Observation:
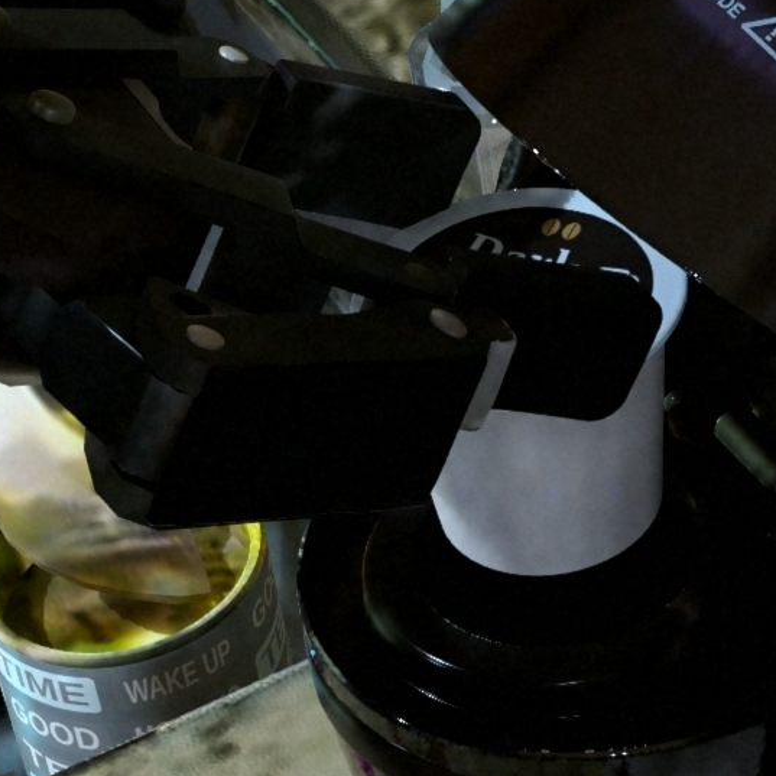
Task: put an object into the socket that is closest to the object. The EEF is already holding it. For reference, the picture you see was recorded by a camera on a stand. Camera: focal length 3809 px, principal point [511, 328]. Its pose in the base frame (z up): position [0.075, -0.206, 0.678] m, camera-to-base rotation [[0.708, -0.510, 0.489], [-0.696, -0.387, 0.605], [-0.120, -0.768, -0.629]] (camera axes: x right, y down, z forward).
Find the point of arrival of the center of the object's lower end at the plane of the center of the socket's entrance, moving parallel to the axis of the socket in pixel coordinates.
[555, 527]
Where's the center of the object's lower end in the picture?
[550, 497]
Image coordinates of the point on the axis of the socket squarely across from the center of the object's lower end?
[553, 513]
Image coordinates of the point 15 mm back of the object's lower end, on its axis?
[539, 427]
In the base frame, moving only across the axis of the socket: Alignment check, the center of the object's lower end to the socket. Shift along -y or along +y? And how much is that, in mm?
-y, 3.1 mm
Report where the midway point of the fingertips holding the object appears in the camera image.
[556, 256]
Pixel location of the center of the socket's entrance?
[558, 543]
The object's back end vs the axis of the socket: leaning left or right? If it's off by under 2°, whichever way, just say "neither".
neither
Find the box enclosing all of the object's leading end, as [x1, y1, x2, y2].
[439, 422, 662, 576]
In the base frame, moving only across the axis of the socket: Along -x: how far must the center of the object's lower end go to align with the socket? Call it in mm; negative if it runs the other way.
2.4
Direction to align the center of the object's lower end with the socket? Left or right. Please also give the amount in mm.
right, 0.1 mm
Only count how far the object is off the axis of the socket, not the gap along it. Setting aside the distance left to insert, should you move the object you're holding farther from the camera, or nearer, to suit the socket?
Nearer
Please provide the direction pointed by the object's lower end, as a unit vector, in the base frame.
[0.01, 0.00, -1.00]
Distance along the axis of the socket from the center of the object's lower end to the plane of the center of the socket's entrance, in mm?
6.5 mm
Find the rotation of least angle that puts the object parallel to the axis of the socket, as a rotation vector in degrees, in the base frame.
[0, 0, 0]
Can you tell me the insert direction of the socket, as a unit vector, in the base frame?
[0.00, 0.00, -1.00]
